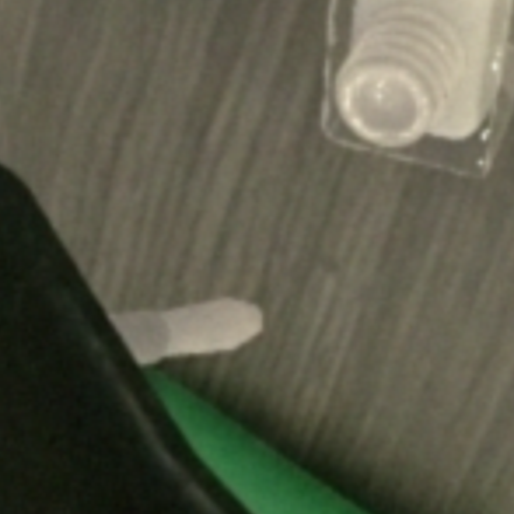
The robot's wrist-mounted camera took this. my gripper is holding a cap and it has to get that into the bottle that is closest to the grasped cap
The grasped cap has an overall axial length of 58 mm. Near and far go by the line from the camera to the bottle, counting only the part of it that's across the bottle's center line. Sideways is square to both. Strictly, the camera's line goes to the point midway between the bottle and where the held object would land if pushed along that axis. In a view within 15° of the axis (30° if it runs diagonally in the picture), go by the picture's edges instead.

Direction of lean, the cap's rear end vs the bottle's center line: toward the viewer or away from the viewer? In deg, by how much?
toward, 10°

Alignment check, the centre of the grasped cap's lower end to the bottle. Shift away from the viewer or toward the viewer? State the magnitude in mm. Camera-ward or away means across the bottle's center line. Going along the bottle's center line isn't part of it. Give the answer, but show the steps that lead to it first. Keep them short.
Leading end at (254, 319), bottle at (382, 107)
Gap along the axis ≈ 39.5 mm
Pushed straight in, it lands at (383, 93)
Its miss has a component of 12.4 px toward the viewer
Scale that way ≈ 7.71 px/mm
Offset = 12.4 / 7.71 = 1.6 mm
So: away, 1.6 mm

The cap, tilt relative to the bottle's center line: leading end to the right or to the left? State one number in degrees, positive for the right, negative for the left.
34
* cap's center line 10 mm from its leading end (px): (169, 333)
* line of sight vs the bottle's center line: 36°
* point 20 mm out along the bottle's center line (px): (323, 212)
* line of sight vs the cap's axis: 47°
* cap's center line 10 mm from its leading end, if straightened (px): (213, 392)
